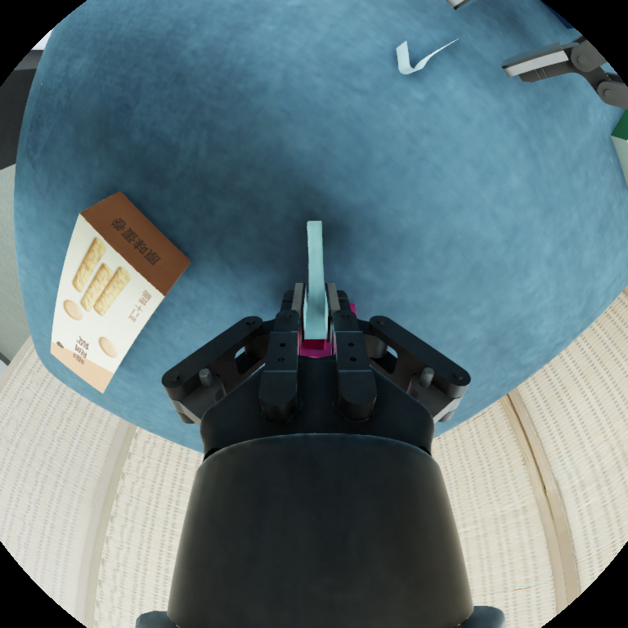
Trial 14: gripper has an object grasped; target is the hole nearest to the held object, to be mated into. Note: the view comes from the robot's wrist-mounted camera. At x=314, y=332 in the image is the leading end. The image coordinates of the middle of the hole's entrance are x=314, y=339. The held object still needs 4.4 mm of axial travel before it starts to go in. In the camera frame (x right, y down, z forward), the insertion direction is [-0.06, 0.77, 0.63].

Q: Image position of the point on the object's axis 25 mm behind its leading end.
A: x=313, y=299
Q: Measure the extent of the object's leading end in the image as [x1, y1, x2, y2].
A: [302, 326, 326, 339]
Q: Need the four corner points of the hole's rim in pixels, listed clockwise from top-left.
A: x=302, y=329, x=325, y=330, x=326, y=349, x=301, y=348
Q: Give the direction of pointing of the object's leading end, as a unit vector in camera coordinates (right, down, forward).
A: [0.02, 0.92, 0.39]
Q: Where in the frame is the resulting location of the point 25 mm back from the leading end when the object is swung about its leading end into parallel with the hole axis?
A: x=316, y=304
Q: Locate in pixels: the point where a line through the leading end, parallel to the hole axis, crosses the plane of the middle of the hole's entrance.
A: x=313, y=337
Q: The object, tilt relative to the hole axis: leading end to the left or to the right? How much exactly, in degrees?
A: 5° right
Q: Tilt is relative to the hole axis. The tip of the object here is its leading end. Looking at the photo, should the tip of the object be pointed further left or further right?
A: It should be pointed further left.
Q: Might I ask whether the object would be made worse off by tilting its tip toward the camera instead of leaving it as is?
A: Yes
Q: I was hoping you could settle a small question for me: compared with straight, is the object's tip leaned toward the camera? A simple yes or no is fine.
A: Yes
